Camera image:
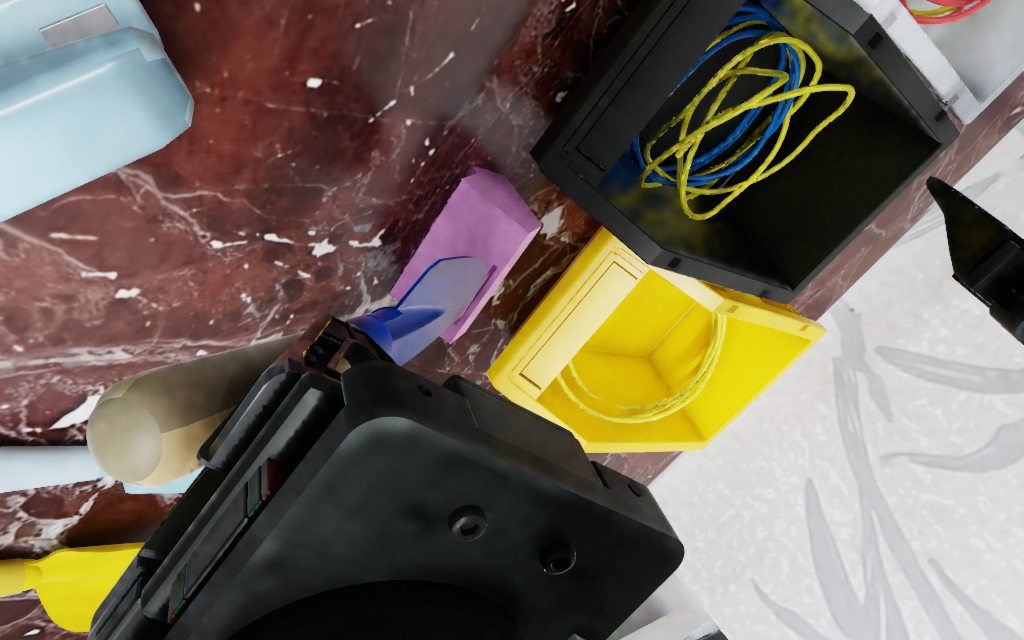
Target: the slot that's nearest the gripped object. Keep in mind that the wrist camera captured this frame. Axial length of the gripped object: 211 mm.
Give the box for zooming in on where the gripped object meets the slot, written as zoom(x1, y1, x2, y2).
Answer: zoom(260, 240, 550, 530)
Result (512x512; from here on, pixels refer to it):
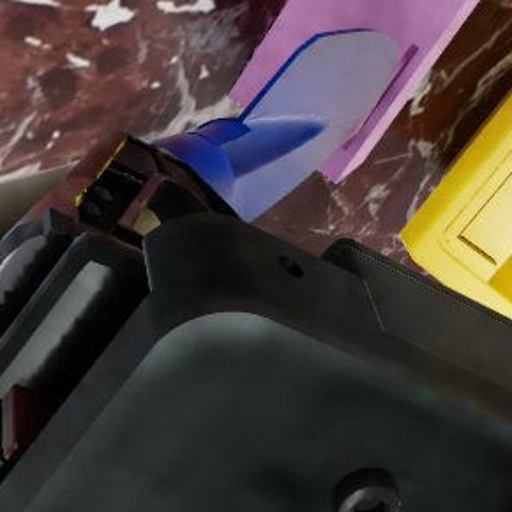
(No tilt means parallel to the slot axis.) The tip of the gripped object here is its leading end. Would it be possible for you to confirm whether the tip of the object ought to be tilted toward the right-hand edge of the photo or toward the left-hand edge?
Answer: It ought to be tilted toward the right-hand edge.
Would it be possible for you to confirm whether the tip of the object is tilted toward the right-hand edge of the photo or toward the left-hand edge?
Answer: It is tilted toward the left-hand edge.
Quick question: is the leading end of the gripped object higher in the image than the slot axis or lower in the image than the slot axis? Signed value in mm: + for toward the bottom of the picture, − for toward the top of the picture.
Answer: 2
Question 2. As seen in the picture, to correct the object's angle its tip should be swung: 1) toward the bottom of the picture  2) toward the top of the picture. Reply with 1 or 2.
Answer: 2
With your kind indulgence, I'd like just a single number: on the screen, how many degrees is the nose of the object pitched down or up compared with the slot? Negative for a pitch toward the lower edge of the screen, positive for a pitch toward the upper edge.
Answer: -11°
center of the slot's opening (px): (377, 97)
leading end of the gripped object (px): (364, 115)
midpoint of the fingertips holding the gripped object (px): (104, 215)
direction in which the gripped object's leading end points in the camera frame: [0.25, -0.11, 0.96]
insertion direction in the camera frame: [0.34, -0.29, 0.90]
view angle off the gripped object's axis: 19°
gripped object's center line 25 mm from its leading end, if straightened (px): (322, 144)
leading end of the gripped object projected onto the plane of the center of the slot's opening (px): (379, 104)
